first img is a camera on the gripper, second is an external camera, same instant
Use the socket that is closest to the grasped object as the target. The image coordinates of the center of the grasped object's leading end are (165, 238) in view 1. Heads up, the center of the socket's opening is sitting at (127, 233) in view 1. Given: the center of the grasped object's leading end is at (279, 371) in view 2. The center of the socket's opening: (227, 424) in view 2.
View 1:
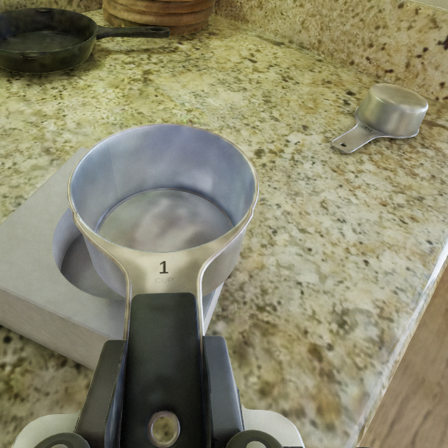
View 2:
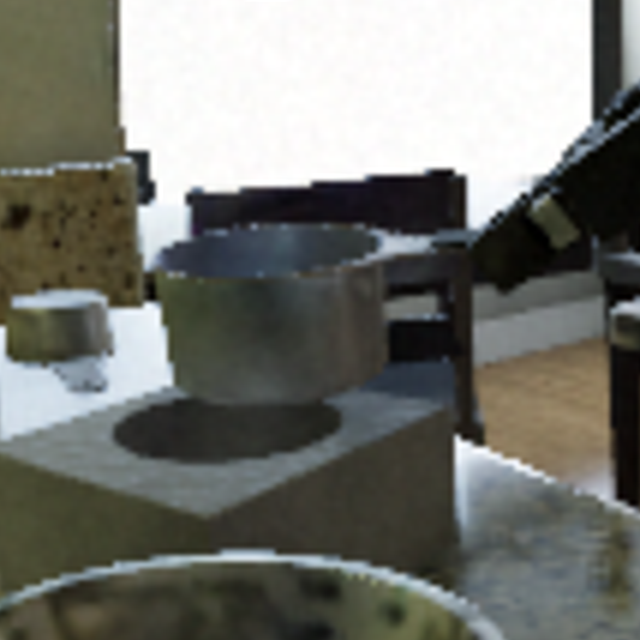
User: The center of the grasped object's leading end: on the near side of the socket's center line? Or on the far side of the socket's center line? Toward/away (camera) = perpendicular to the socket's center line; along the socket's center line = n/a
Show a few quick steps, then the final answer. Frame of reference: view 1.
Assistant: View 1: bottom at (165, 238), socket at (127, 233)
View 2: bottom at (279, 371), socket at (227, 424)
Let g be the gap along the axis, d the offset away from view 1's camera, and s the offset to the right in view 1
s ≈ 22.0 mm
In view 1 it looks -4.5 mm out along the axis: 0.62 g + 0.78 d - 0.06 s = -4.5
In view 2 it looks 17.8 mm out along the axis: 0.96 g + 0.09 d + 0.28 s = 17.8
Solving: g = 13.5 mm, d = -14.8 mm
So: Near side

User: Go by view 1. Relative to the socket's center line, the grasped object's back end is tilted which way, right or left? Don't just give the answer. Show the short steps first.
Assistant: Bottom at (165, 238)
50 mm back along its center line: (164, 169)
If it were straight, that would be at (170, 170)
The difference has a component of 6.1 px left
At about 2.2 px/mm, that's 6.1 / 2.2 = 2.8 mm
Its back end leans asin(2.8 / 50) = 3° that way, so its bottom points right
So: Left

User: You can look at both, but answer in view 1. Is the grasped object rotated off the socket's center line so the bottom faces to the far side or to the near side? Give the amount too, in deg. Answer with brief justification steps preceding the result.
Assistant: Bottom at (165, 238)
50 mm back along its center line: (164, 169)
If it were straight, that would be at (170, 170)
The difference has a component of 0.9 px to the far side
At about 1.48 px/mm, that's 0.9 / 1.48 = 0.6 mm
Its back end leans asin(0.6 / 50) = 1° that way, so its bottom points to the near side
So: 1° to the near side
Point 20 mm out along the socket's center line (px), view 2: (222, 370)
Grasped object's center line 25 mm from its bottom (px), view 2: (273, 306)
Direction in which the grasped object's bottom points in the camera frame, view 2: [0.04, 0.99, 0.13]
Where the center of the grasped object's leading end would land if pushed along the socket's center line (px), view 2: (282, 407)
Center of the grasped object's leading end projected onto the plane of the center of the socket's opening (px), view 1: (165, 253)
